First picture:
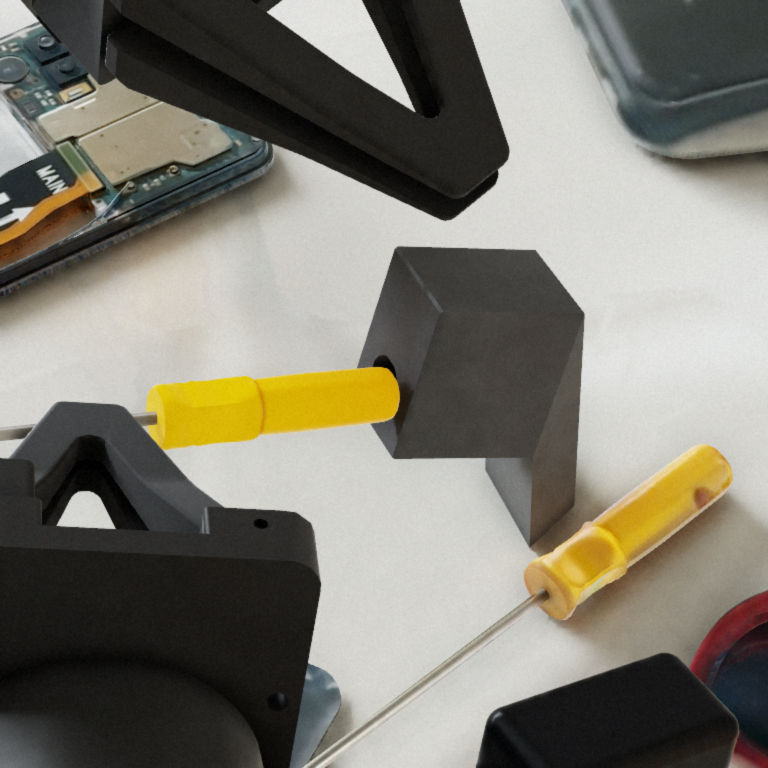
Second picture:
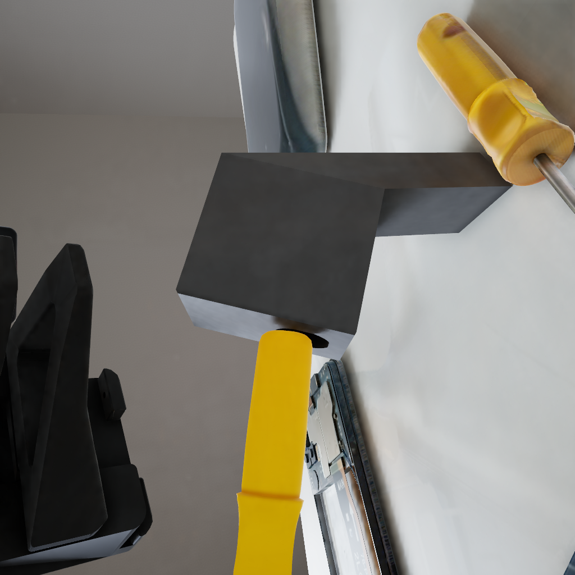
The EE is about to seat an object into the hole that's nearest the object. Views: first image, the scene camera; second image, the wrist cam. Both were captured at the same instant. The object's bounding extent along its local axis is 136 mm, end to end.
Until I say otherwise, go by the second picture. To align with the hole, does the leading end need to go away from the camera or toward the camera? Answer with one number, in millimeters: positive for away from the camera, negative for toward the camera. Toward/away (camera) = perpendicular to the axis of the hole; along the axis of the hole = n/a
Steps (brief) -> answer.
The second picture: leading end at (286, 334), hole at (301, 338)
The first picture: leading end at (392, 392), hole at (382, 385)
Let g be the gap along the axis, d the offset away from the second picture's camera, and s the offset to the right in the second picture
s ≈ -3.3 mm
In the second picture it looks -0.2 mm out along the axis: 0.97 g + 0.26 d = -0.2
In the first picture it looks 1.6 mm across the axis (down is positive): -0.58 d + 0.81 s = 1.6
Solving: g = 1.8 mm, d = -7.4 mm
Final answer: 7.4

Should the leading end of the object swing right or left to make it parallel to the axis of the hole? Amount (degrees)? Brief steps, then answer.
Leading end at (286, 334)
30 mm back along its center line: (271, 491)
If it were straight, that would be at (249, 487)
The difference has a component of 22.4 px right
At about 5.41 px/mm, that's 22.4 / 5.41 = 4.1 mm
Its back end leans asin(4.1 / 30) = 8° that way, so its leading end points left
Final answer: right, 8 degrees

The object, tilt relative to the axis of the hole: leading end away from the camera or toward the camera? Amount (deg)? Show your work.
If it were straight, the object would be seen about 75° from end-on
It's seen about 76° from end-on
Its back end leans 76 - 75 = 1° away from the camera, so its leading end points toward the camera
Final answer: toward, 1 degree
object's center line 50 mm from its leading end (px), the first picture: (161, 417)
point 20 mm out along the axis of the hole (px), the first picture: (296, 384)
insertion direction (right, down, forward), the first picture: [0.89, 0.00, 0.46]
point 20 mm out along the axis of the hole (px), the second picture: (280, 430)
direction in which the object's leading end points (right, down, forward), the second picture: [0.10, -0.94, 0.32]
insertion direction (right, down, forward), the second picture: [0.23, -0.91, 0.34]
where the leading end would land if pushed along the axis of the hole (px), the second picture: (288, 326)
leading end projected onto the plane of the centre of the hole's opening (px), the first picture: (400, 392)
